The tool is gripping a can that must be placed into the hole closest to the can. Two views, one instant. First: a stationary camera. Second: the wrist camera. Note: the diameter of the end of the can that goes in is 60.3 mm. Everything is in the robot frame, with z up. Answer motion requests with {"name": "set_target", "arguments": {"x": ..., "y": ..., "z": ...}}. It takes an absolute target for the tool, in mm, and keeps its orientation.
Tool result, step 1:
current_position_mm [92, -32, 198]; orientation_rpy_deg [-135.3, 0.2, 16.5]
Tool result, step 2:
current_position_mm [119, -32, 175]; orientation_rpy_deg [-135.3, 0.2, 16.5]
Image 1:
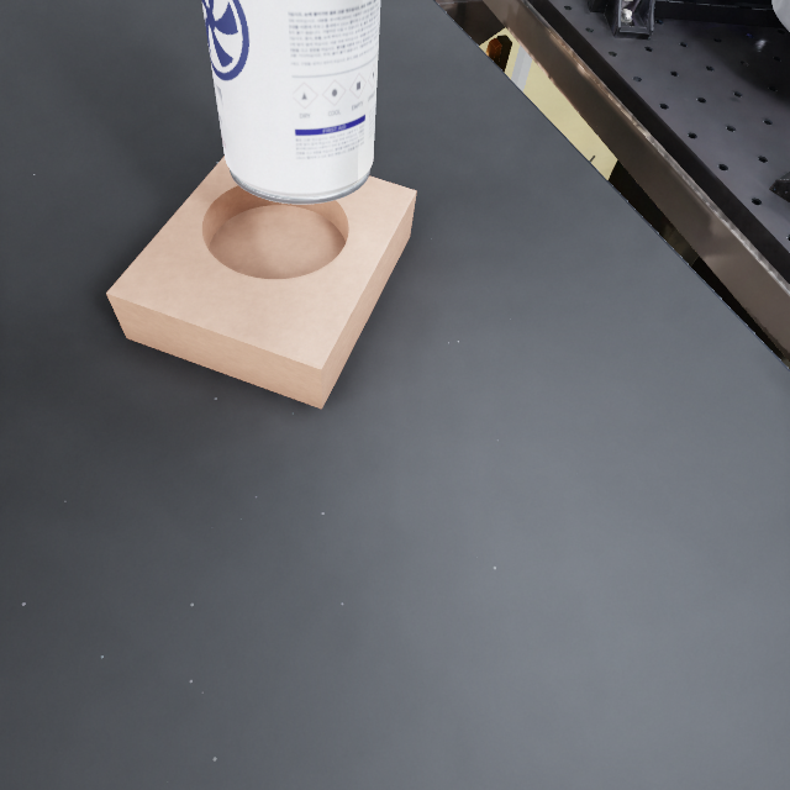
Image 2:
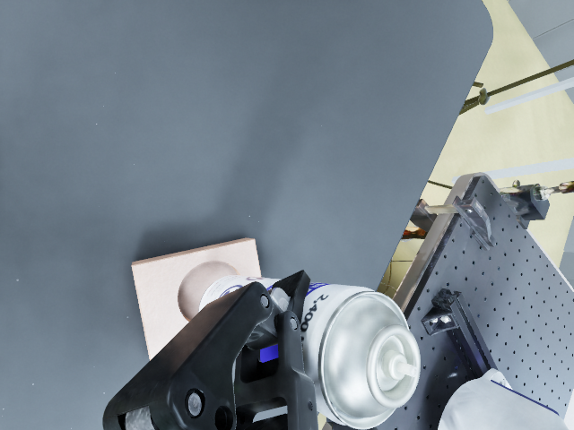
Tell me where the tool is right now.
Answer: [119, -32, 175]
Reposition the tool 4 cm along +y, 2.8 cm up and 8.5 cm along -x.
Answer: {"name": "set_target", "arguments": {"x": 34, "y": 8, "z": 203}}
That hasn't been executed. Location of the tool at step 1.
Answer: [92, -32, 198]
